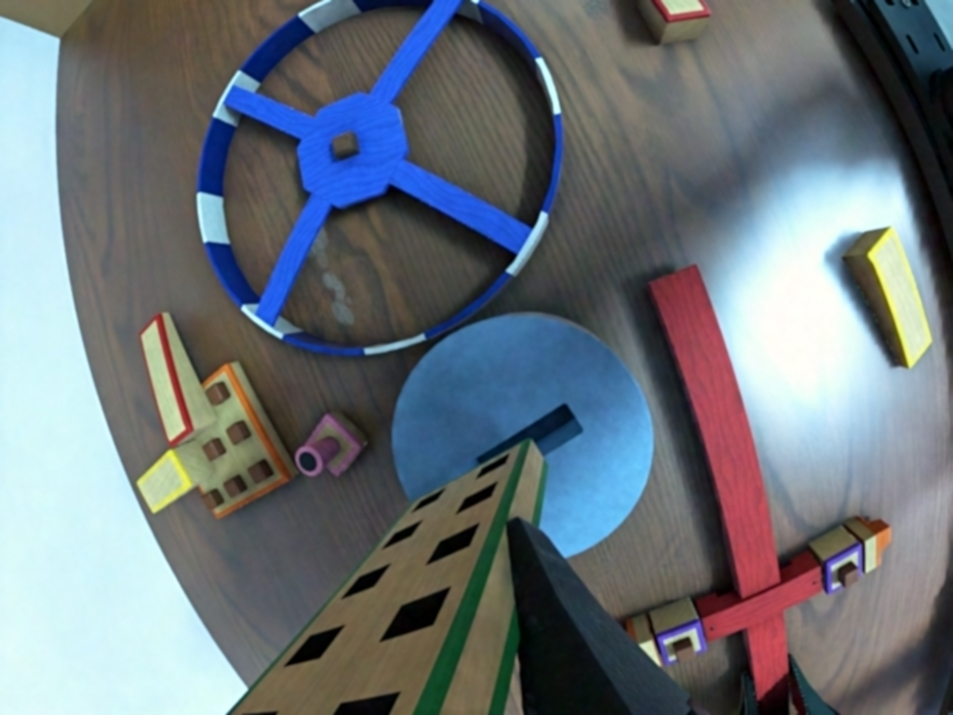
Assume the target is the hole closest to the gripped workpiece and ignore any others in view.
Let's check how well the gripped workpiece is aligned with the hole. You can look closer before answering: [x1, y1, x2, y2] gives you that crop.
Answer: [250, 265, 700, 715]
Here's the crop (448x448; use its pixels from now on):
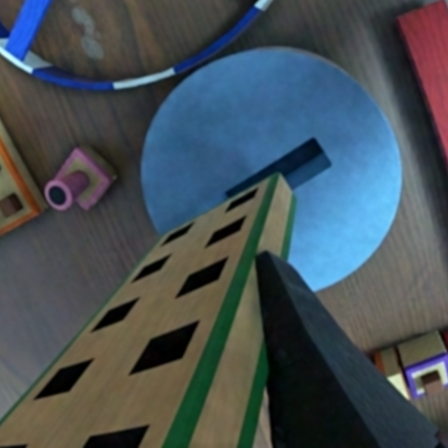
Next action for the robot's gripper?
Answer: Twist the gripped workpiece 2 degrees anticlockwise, as seen from its tail end. Move the gripped workpiece 13.1 mm to the right and 10.0 mm nearer to the camera. Then push it straight in.
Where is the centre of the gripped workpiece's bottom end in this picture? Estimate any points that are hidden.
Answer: (226, 219)
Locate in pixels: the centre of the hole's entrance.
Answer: (268, 185)
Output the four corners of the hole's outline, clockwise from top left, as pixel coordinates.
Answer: (206, 203), (314, 136), (333, 165), (225, 229)
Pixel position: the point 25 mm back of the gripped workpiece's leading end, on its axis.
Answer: (214, 242)
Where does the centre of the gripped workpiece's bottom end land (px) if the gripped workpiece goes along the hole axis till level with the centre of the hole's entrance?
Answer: (237, 194)
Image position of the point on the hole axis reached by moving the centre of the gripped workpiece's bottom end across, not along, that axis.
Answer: (262, 209)
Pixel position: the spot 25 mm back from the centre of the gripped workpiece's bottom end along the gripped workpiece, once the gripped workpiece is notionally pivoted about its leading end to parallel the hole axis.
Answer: (215, 244)
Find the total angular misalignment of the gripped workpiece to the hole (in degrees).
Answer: 2 degrees
